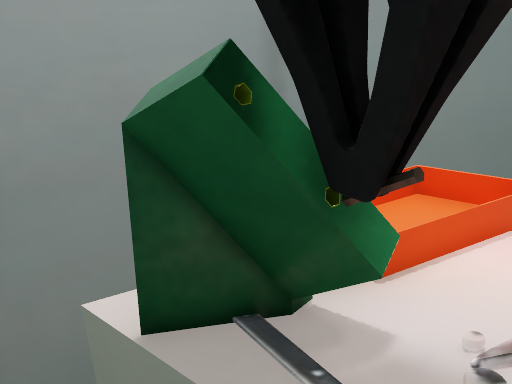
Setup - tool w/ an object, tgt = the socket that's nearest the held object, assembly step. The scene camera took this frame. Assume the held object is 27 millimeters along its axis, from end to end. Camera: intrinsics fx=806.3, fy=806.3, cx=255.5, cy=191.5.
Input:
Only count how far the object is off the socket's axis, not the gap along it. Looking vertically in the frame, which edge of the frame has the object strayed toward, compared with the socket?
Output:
The bottom edge
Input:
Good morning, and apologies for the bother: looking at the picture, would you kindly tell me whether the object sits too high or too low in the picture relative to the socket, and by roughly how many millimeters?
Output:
Too low, by 2.2 mm
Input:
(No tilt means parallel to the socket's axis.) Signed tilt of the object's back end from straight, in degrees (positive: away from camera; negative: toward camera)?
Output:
-1.9°
